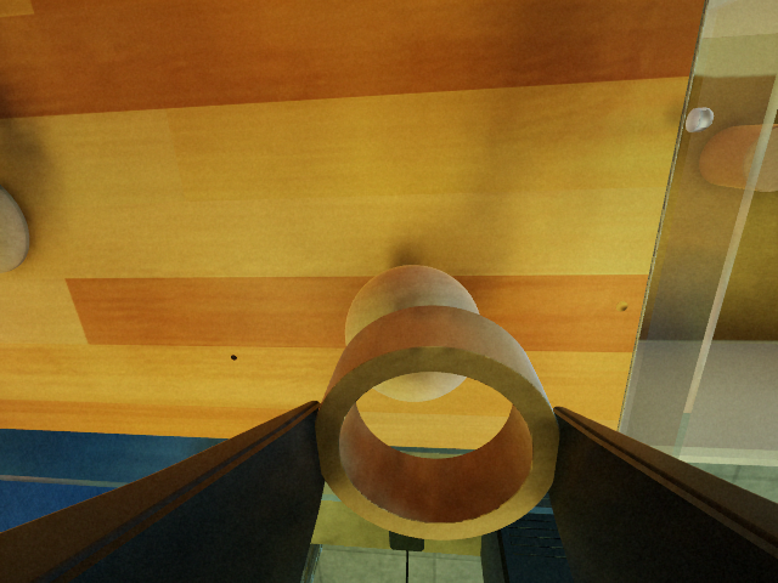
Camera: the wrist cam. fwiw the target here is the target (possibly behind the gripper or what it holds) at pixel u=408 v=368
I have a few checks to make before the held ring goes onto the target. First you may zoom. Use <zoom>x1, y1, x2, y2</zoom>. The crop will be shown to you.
<zoom>310, 260, 620, 570</zoom>
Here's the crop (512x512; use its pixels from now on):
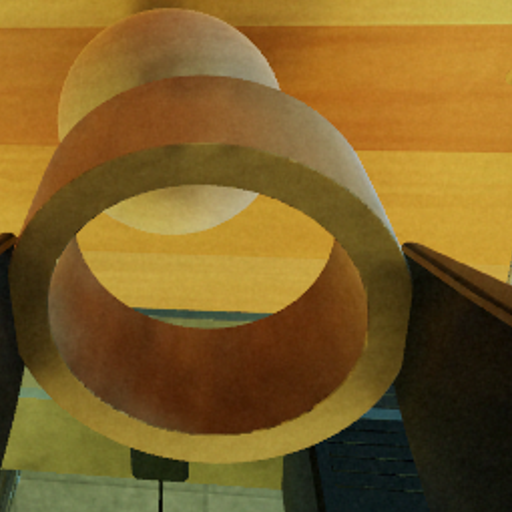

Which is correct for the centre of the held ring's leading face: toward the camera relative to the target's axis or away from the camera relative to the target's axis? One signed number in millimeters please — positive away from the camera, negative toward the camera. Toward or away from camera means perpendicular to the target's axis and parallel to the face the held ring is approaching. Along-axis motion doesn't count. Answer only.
-5

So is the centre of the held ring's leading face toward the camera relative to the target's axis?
Yes

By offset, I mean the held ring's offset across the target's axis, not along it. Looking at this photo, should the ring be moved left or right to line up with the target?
It should be moved left.

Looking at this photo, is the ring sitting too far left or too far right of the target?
It's sitting too far right.
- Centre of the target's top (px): (163,178)
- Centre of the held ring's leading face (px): (202,227)
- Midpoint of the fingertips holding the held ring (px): (194,265)
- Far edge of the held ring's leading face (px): (192,353)
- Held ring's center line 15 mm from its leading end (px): (203,318)
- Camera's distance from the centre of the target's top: 10.0 cm
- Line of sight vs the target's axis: 32 degrees
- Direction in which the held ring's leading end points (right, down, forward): [0.09, -0.36, 0.93]
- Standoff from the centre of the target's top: 18 mm
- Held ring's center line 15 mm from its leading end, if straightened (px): (201,317)
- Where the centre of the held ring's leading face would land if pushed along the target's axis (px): (202,152)
